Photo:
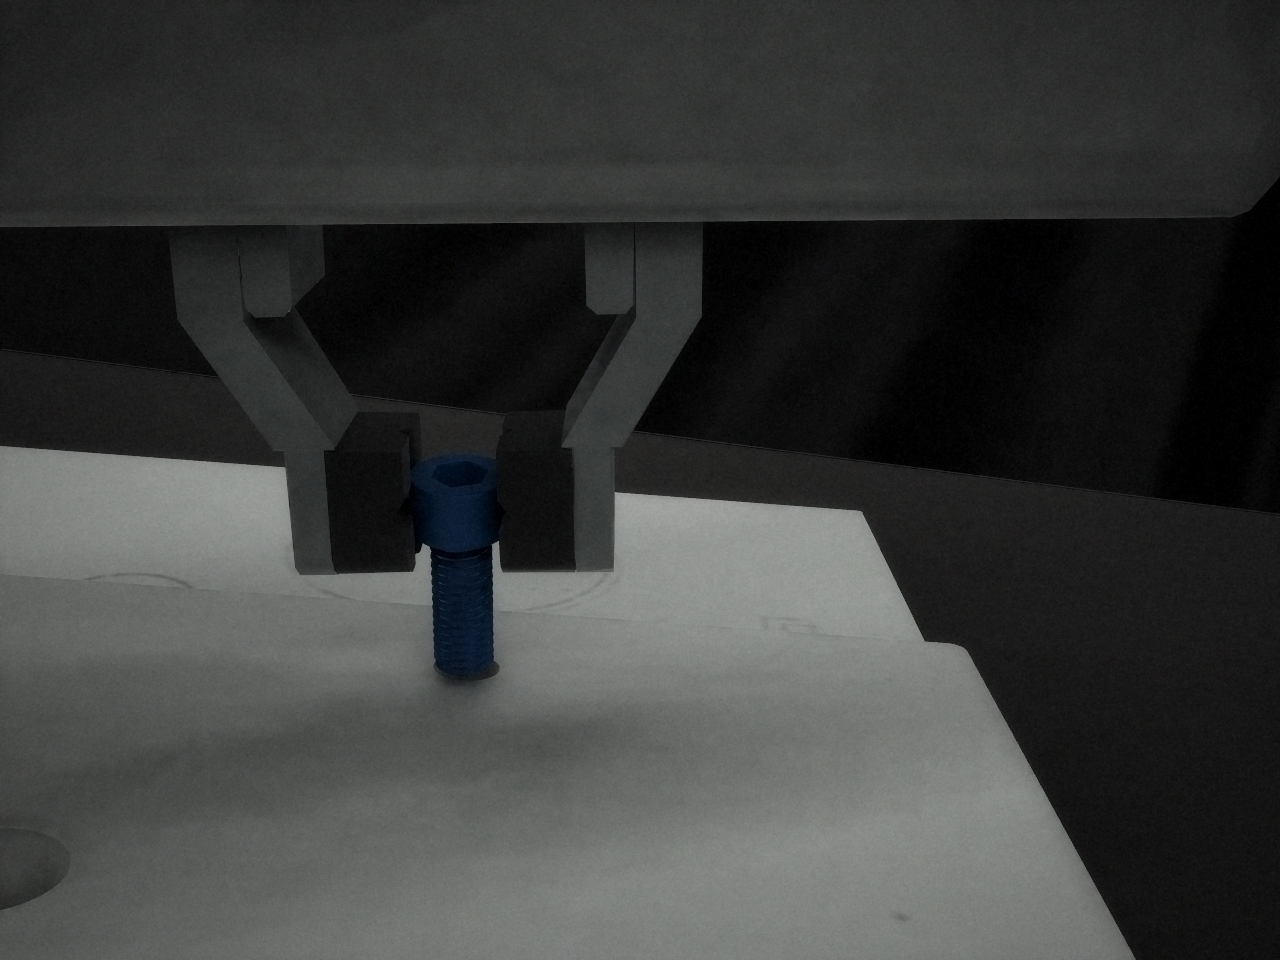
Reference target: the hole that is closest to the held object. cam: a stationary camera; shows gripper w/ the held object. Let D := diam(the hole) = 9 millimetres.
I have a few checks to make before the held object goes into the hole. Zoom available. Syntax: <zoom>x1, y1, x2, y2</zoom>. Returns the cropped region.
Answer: <zoom>360, 480, 710, 830</zoom>
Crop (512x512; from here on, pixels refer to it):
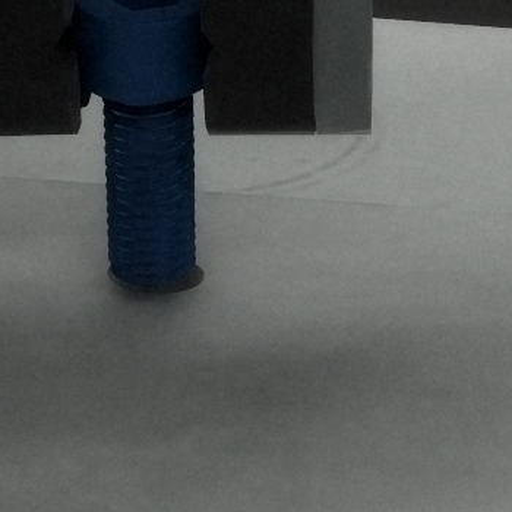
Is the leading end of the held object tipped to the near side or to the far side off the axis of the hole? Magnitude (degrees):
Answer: 9 degrees to the far side
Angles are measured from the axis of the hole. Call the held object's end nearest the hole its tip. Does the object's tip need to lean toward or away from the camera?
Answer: It needs to lean toward the camera.
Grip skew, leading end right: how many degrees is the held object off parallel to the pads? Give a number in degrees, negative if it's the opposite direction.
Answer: -2
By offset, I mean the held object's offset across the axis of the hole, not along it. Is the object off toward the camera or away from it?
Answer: toward
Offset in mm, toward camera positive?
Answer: 3.1 mm
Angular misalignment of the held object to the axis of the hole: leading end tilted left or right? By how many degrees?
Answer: 4 degrees right
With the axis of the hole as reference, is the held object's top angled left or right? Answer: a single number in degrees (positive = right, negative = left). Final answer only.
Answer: -4
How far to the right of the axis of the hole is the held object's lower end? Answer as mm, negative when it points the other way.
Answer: -0.4
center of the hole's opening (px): (155, 272)
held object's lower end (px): (152, 262)
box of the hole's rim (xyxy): [108, 254, 203, 292]
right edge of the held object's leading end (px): (196, 261)
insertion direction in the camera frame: [-0.08, 0.96, 0.28]
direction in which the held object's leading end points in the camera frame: [-0.02, 0.90, 0.44]
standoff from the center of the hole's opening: 2.4 mm
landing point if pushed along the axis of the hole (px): (150, 285)
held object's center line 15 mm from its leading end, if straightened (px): (160, 112)
